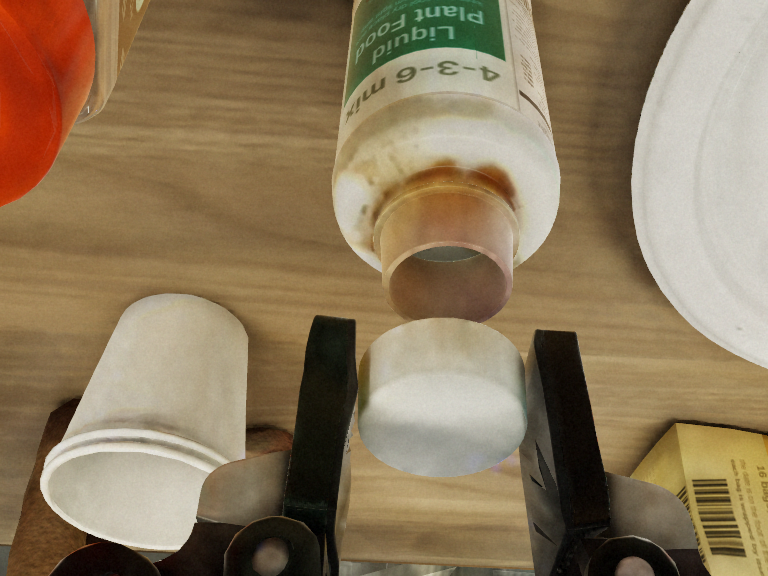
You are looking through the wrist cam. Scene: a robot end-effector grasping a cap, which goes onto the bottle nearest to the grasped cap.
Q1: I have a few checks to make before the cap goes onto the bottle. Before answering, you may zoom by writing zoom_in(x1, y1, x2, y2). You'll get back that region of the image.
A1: zoom_in(240, 120, 590, 470)
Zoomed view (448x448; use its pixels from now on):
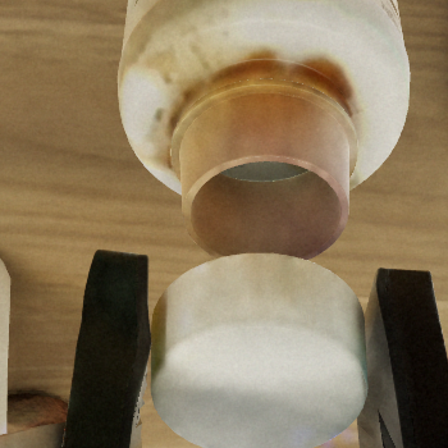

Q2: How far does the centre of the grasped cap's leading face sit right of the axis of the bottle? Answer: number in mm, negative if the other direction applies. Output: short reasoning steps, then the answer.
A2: Leading end at [257, 323], bottle at [265, 215]
Gap along the axis ≈ 13.8 mm
Pushed straight on, it lands at [255, 243]
Its miss has a component of 10.1 px left
Scale that way ≈ 7.45 px/mm
Offset = 10.1 / 7.45 = 1.4 mm
Answer: -1.4

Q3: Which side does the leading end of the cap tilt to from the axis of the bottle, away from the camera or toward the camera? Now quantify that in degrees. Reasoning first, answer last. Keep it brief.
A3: Leading end at [257, 323]
10 mm back along its center line: [258, 387]
If it were straight, that would be at [258, 389]
The difference has a component of 2.3 px toward the camera
At about 4.71 px/mm, that's 2.3 / 4.71 = 0.5 mm
Its tail end leans asin(0.5 / 10) = 3° that way, so its leading end points away from the camera
Answer: Away, 3 deg

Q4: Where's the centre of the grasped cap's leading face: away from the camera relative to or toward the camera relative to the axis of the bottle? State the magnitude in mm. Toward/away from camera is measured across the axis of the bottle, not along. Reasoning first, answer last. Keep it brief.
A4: Leading end at [257, 323], bottle at [265, 215]
Gap along the axis ≈ 13.8 mm
Pushed straight on, it lands at [255, 243]
Its miss has a component of 27.5 px away from the camera
Scale that way ≈ 5.02 px/mm
Offset = 27.5 / 5.02 = 5.5 mm
Answer: Away, 5.5 mm
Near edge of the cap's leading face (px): [255, 249]
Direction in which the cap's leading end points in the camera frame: [0.03, -0.69, 0.72]
